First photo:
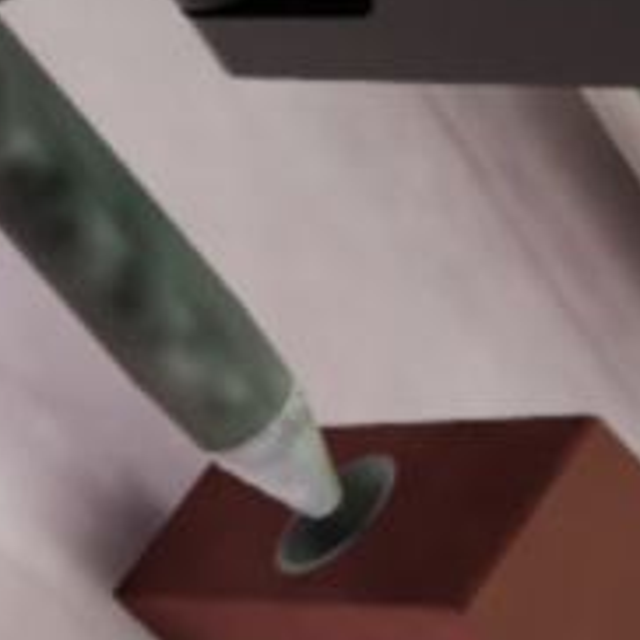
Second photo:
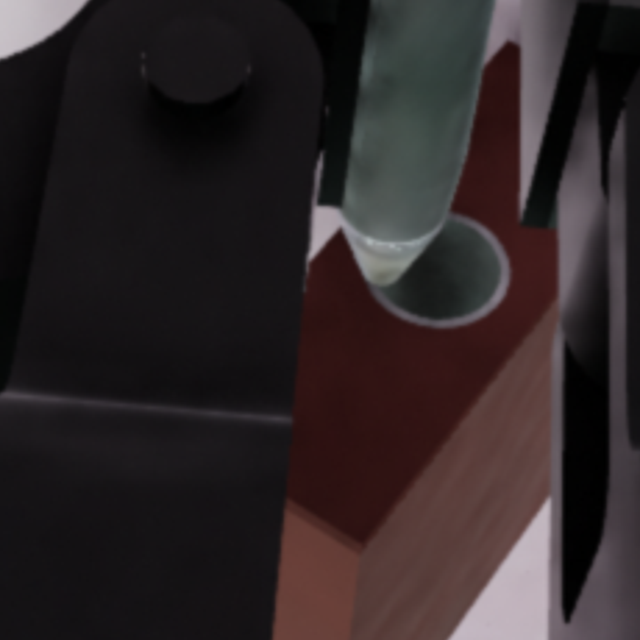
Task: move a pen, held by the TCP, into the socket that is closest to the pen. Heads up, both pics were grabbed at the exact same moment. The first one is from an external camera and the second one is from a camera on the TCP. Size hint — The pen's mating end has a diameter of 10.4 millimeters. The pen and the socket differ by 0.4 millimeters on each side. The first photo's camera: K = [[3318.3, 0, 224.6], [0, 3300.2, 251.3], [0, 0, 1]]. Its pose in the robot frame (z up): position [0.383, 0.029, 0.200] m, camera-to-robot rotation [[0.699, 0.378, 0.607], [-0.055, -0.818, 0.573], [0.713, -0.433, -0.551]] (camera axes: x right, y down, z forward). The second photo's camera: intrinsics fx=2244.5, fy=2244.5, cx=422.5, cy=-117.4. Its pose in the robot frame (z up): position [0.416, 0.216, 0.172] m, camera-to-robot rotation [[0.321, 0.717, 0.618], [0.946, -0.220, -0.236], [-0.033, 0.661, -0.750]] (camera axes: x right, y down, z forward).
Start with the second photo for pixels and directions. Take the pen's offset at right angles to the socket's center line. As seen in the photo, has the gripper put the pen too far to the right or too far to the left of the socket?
It has put it too far to the left.

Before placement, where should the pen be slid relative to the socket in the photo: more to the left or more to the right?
It should be slid more to the right.

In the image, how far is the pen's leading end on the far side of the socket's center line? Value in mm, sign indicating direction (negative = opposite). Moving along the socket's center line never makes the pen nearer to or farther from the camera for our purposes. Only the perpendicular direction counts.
-4.1

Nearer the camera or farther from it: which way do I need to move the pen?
Farther from it.

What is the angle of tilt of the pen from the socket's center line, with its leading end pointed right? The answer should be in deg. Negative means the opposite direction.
-1

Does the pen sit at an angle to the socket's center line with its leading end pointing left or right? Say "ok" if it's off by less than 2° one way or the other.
ok

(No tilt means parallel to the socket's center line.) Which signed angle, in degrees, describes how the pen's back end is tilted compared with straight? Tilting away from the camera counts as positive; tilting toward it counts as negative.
-4°

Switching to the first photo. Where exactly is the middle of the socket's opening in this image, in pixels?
[334, 513]

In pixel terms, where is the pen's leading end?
[328, 506]

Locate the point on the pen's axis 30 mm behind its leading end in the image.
[92, 232]

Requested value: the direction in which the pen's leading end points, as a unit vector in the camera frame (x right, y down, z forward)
[0.60, 0.72, 0.35]

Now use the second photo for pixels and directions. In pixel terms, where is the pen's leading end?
[380, 271]

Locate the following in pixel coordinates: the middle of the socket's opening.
[436, 267]

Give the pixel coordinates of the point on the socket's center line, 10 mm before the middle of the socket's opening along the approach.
[447, 190]

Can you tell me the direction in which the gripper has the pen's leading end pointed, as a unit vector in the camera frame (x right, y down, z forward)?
[-0.10, 0.69, 0.72]

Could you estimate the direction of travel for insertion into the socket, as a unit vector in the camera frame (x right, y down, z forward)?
[-0.09, 0.75, 0.66]

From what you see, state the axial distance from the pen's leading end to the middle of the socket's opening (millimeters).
3.4 mm

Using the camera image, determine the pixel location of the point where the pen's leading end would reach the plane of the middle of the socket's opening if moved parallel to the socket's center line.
[377, 297]

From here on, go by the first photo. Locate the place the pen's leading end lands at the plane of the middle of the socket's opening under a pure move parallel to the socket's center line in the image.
[357, 534]
